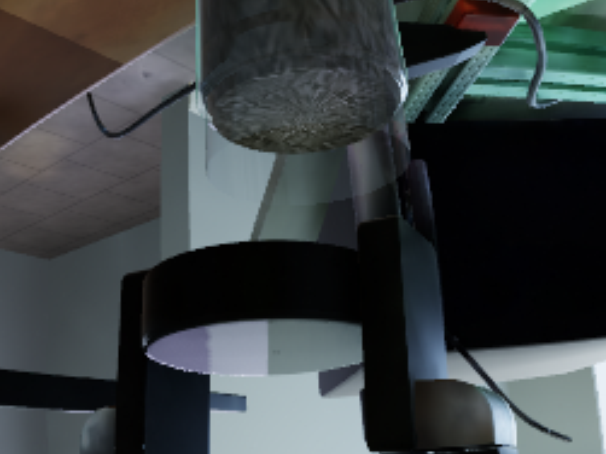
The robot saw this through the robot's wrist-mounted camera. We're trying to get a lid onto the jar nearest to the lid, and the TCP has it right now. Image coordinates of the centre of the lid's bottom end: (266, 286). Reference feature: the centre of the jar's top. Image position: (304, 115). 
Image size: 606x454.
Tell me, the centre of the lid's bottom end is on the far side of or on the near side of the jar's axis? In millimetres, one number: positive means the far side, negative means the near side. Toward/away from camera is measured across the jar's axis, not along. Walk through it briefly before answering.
Leading end at (266, 286), jar at (304, 115)
Gap along the axis ≈ 34.9 mm
Pushed straight on, it lands at (257, 116)
Its miss has a component of 2.2 px to the near side
Scale that way ≈ 2.28 px/mm
Offset = 2.2 / 2.28 = 1.0 mm
Final answer: -1.0
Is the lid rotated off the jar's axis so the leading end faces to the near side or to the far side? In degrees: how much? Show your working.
If it were straight, the lid would be seen about 77° from end-on
It's seen about 71° from end-on
Its tail end leans 77 - 71 = 6° to the near side, so its leading end points to the far side
Final answer: Far side, 6 degrees
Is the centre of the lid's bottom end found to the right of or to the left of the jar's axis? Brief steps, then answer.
Leading end at (266, 286), jar at (304, 115)
Gap along the axis ≈ 34.9 mm
Pushed straight on, it lands at (257, 116)
Its miss has a component of 47.3 px left
Scale that way ≈ 4.96 px/mm
Offset = 47.3 / 4.96 = 9.5 mm
Final answer: Left
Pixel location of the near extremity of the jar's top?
(304, 66)
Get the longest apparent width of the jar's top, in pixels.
187 px
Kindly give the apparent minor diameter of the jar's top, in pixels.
86 px
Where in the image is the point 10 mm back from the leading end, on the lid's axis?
(268, 339)
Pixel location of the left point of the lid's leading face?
(146, 291)
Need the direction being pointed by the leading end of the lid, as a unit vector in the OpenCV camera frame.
[-0.04, -0.89, 0.45]
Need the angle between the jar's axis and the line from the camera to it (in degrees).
63 degrees
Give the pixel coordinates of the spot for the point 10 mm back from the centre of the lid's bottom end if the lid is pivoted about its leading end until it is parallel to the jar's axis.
(269, 340)
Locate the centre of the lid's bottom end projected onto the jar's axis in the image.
(318, 284)
